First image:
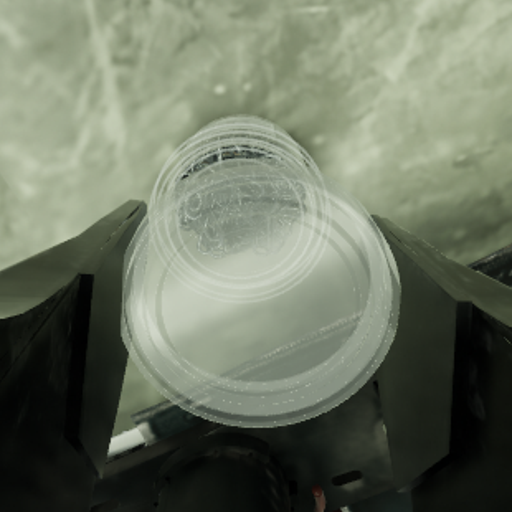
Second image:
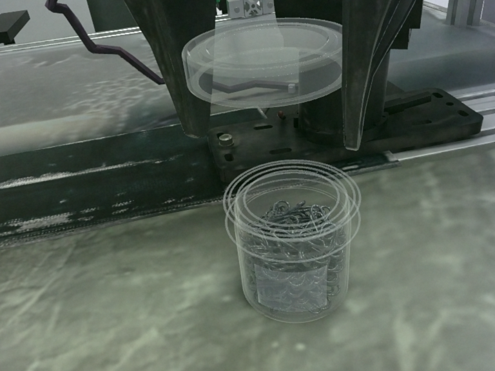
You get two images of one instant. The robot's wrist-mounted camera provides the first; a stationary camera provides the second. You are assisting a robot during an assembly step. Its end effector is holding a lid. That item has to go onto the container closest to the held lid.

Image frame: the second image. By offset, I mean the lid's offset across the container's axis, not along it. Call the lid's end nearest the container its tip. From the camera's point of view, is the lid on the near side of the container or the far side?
The near side.
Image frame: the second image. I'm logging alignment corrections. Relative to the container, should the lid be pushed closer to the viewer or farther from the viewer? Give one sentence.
It should be pushed farther from the viewer.
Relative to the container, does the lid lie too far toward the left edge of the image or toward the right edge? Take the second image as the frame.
It lies too far toward the left edge.
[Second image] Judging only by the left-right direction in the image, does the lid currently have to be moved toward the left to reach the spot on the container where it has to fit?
No
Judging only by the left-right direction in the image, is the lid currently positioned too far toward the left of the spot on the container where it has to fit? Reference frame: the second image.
Yes
